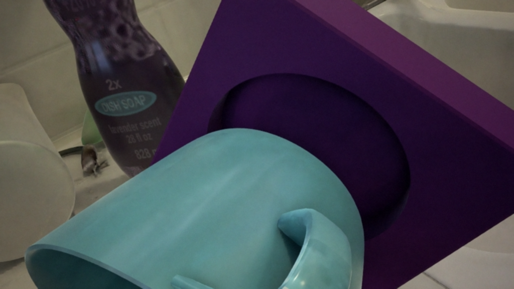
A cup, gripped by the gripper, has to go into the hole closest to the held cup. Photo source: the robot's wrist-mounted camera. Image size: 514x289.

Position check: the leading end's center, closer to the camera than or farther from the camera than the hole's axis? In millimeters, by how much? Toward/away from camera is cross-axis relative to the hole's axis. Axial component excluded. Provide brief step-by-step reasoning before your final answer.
Leading end at [276, 198], hole at [301, 169]
Gap along the axis ≈ 16.6 mm
Pushed straight in, it lands at [291, 170]
Its miss has a component of 5.2 px farther from the camera
Scale that way ≈ 1.92 px/mm
Offset = 5.2 / 1.92 = 2.7 mm
Answer: farther, 2.7 mm

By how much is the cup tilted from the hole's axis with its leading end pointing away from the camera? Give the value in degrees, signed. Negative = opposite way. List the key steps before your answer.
If it were straight, the cup would be seen about 48° from end-on
It's seen about 57° from end-on
Its tail end leans 57 - 48 = 9° farther from the camera, so its leading end points closer to the camera
Answer: -9

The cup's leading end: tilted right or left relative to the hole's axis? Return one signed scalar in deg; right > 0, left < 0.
3
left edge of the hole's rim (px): [209, 119]
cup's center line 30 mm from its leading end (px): [232, 264]
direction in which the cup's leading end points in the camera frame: [0.48, -0.63, 0.61]
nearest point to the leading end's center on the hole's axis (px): [286, 197]
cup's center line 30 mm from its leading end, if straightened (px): [241, 260]
